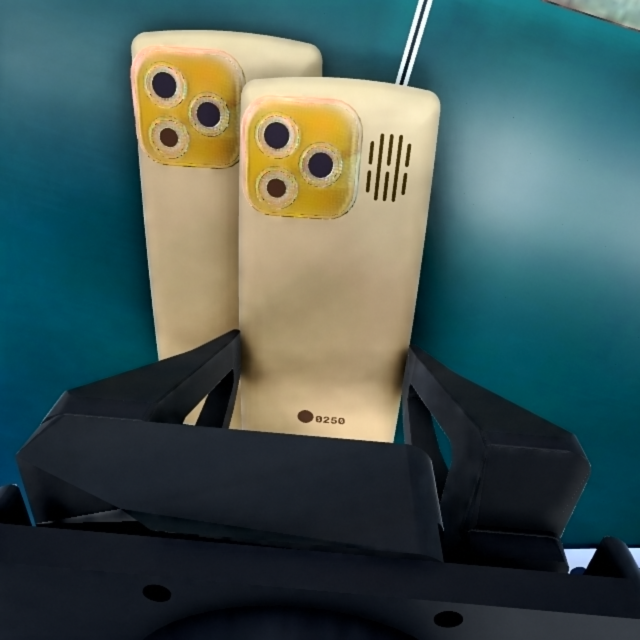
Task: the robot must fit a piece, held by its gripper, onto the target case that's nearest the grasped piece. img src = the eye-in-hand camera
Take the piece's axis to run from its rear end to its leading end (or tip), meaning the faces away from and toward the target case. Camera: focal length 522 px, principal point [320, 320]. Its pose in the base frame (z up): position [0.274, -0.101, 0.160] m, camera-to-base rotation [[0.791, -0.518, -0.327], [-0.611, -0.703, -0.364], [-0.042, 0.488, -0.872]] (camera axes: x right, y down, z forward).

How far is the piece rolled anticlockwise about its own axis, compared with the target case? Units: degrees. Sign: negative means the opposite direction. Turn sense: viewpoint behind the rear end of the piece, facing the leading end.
-1
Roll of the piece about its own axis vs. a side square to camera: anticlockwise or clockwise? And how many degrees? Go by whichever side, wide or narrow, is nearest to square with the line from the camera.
2° anticlockwise
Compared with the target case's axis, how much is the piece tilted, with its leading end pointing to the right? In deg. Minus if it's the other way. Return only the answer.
1
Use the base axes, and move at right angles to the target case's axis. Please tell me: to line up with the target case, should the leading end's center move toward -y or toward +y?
+y
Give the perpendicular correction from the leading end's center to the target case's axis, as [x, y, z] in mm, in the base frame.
[-18.3, 28.3, 0.0]
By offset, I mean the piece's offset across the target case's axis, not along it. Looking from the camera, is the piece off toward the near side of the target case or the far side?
Far side
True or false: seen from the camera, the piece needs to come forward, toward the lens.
True
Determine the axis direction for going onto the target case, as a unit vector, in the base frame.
[0.00, 0.00, -1.00]
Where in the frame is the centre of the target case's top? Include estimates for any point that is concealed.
[226, 274]
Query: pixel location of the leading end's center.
[325, 312]
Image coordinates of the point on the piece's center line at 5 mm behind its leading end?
[325, 320]
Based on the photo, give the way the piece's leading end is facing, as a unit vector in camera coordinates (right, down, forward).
[0.06, -0.48, 0.88]
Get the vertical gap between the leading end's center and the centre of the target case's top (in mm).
3.4
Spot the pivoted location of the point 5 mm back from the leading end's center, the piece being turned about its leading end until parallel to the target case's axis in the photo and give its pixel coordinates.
[325, 320]
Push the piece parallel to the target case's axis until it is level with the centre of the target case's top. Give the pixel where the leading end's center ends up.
[326, 307]
